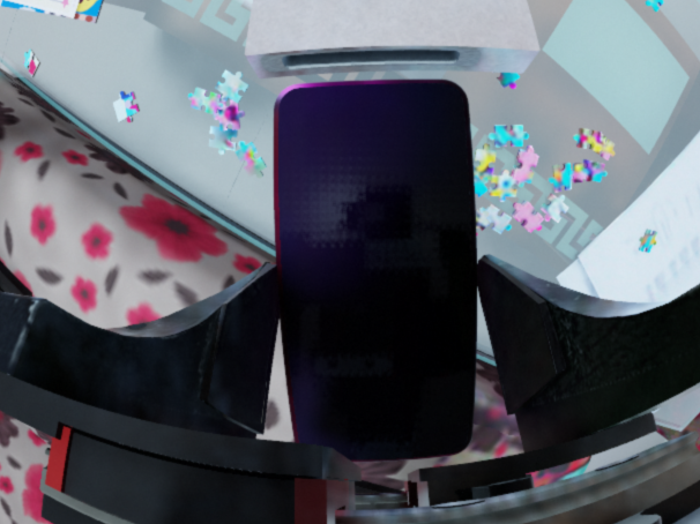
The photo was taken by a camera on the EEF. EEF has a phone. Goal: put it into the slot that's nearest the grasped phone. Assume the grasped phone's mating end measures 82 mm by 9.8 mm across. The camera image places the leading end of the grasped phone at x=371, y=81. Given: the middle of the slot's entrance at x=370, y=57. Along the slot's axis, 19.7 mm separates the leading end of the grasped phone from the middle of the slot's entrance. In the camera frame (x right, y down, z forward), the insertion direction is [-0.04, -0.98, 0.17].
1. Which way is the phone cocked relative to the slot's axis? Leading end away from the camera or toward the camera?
Toward
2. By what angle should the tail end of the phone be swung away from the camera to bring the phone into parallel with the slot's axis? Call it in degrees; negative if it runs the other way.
-7.0
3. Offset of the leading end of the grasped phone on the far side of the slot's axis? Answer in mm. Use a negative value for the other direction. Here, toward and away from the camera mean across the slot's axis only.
-13
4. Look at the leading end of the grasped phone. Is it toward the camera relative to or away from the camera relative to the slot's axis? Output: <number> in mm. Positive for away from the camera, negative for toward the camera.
-13
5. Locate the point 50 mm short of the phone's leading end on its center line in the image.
x=374, y=199
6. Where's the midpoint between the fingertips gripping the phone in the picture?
x=376, y=258
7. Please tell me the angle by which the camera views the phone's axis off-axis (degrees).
69.3 deg
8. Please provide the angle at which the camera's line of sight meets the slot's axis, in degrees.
58.6 deg
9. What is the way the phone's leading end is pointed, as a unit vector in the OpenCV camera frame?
[-0.03, -1.00, 0.05]
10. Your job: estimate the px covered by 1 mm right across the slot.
2.1
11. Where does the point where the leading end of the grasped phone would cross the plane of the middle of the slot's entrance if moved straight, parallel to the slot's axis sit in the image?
x=369, y=43
